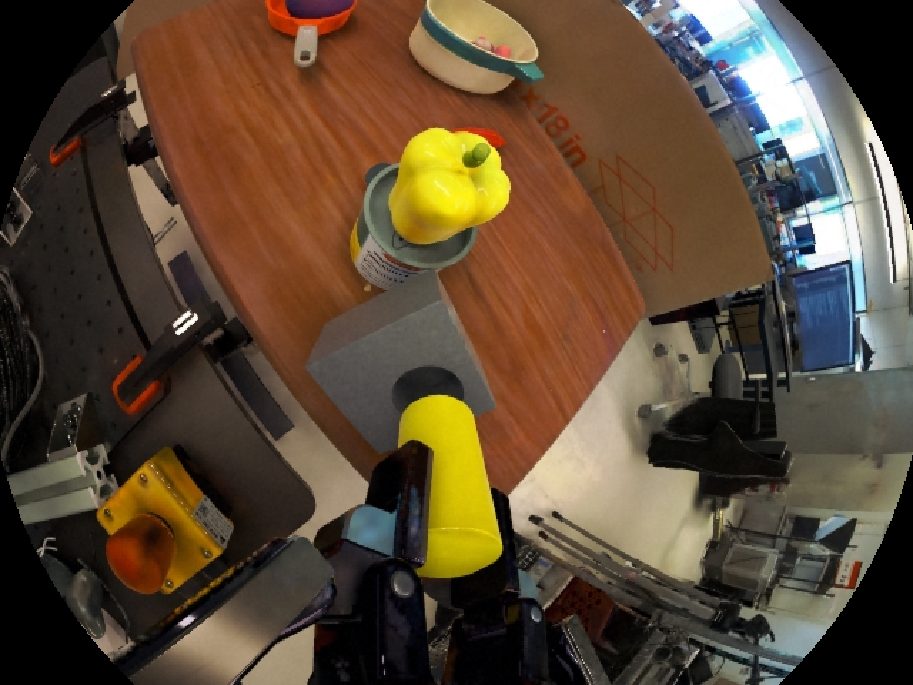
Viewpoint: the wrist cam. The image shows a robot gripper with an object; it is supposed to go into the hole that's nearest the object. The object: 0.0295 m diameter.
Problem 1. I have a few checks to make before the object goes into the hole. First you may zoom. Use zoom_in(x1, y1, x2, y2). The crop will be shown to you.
zoom_in(320, 320, 600, 600)
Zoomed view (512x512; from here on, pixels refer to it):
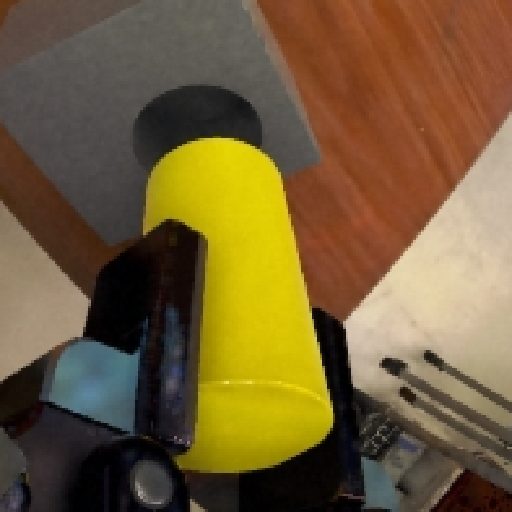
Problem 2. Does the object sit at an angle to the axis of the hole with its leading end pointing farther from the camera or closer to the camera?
farther
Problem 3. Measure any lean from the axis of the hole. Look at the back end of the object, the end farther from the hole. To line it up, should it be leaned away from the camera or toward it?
Away
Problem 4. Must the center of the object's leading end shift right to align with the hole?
no
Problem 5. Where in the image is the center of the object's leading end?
(214, 193)
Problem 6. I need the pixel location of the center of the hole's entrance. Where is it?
(197, 139)
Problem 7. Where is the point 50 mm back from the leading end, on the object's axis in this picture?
(229, 390)
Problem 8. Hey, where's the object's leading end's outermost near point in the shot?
(208, 136)
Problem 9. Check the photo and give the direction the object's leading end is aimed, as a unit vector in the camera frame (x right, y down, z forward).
[-0.09, -0.41, 0.91]
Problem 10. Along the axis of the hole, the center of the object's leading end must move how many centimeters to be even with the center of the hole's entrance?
1.80 cm
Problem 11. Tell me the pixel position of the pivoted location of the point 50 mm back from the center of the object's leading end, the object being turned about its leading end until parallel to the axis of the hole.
(244, 402)
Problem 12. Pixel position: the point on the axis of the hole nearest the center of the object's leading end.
(202, 191)
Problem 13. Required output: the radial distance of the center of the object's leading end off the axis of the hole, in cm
0.26 cm
